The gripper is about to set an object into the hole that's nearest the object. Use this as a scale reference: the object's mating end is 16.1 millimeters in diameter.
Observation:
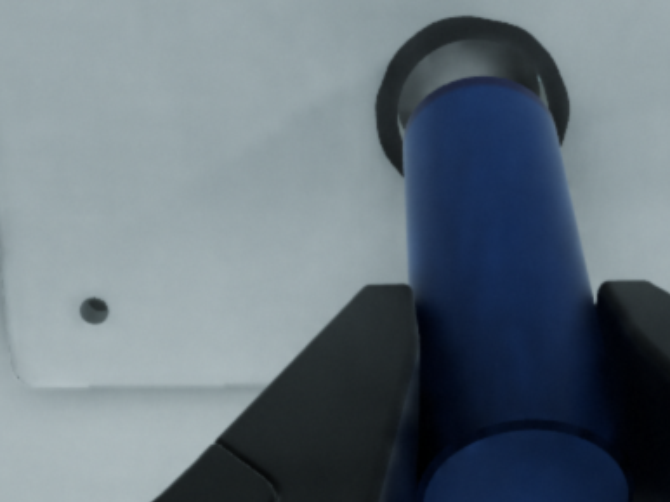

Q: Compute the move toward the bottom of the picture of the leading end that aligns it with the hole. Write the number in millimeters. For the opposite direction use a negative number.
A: 0
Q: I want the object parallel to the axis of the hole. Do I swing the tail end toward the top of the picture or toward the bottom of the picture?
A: Up
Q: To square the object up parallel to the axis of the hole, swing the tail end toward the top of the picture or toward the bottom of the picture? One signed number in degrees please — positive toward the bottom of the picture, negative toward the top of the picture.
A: -17
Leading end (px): (479,140)
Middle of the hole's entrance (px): (472,114)
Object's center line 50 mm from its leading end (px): (526,501)
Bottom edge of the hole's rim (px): (471,187)
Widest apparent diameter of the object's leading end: 154 px
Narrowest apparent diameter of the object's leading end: 129 px
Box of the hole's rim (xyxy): [398, 39, 548, 186]
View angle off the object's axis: 32 deg
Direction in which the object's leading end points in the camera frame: [-0.02, -0.58, 0.81]
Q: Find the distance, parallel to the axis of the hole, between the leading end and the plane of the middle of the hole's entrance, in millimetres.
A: Can't tell exactly from nearly end-on: probably 0 to 16 mm. A side view would settle it.
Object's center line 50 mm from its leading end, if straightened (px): (532,327)
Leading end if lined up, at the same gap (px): (480,141)
